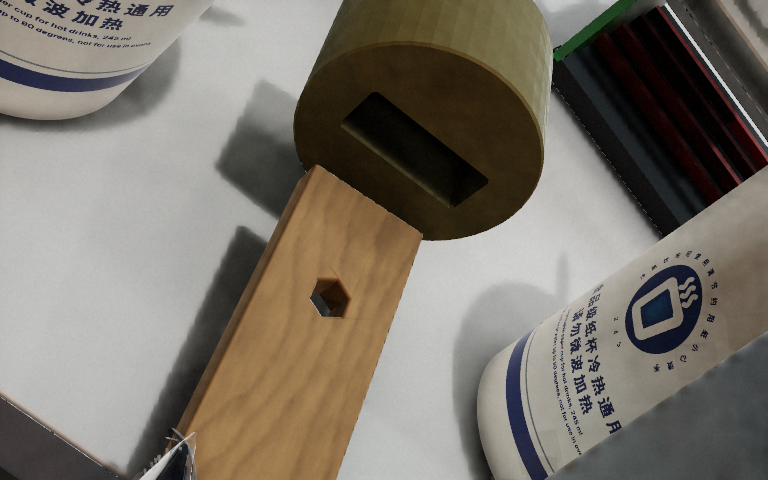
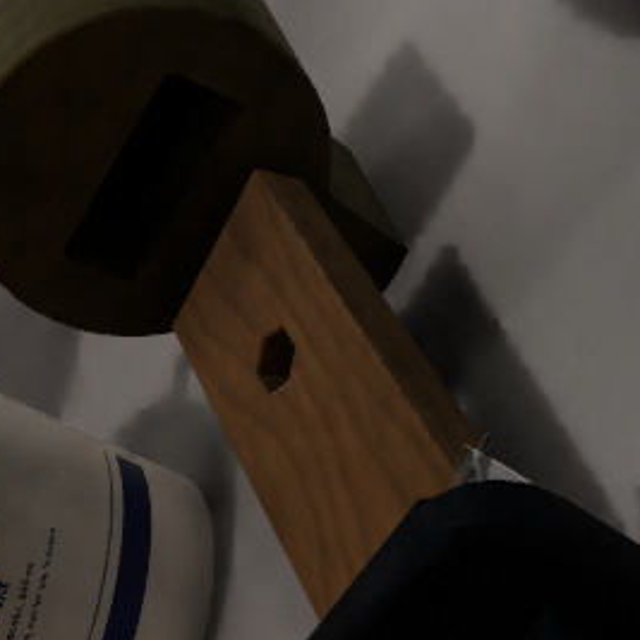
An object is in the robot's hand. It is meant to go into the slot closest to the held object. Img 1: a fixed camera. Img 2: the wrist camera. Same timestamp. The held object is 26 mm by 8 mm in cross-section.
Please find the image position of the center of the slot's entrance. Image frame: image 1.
(415, 153)

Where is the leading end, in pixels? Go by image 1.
(362, 206)

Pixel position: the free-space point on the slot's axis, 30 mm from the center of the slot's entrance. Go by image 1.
(385, 264)

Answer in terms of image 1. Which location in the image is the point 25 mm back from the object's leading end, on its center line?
(318, 309)

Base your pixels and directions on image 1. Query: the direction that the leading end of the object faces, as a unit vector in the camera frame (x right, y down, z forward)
[0.30, -0.77, 0.57]

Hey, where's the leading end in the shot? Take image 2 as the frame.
(236, 254)

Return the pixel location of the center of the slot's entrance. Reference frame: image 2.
(152, 181)

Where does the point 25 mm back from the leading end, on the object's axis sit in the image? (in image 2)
(305, 370)

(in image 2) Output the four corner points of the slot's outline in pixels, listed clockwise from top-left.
(167, 70), (246, 105), (138, 285), (60, 255)

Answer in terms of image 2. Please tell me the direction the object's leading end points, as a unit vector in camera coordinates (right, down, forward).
[-0.38, -0.51, 0.77]

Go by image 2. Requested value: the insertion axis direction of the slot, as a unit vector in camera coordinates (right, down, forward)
[-0.26, -0.44, 0.86]

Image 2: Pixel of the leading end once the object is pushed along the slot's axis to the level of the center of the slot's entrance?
(224, 223)

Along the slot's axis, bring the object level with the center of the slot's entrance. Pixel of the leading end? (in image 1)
(370, 179)

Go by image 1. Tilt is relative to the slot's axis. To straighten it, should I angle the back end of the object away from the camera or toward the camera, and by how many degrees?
Toward the camera, 8 degrees

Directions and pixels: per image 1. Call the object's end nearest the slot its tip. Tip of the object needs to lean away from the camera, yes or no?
Yes

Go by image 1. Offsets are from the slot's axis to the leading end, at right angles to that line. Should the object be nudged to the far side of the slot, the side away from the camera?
No

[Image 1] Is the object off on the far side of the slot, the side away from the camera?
Yes

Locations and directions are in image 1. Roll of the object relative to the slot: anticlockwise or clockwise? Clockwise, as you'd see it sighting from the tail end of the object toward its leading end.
Anticlockwise

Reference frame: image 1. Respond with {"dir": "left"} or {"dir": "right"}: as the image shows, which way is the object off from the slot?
{"dir": "left"}

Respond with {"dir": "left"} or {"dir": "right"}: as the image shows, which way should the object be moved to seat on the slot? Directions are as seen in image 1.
{"dir": "right"}

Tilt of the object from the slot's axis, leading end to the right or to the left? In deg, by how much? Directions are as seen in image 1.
5 degrees right
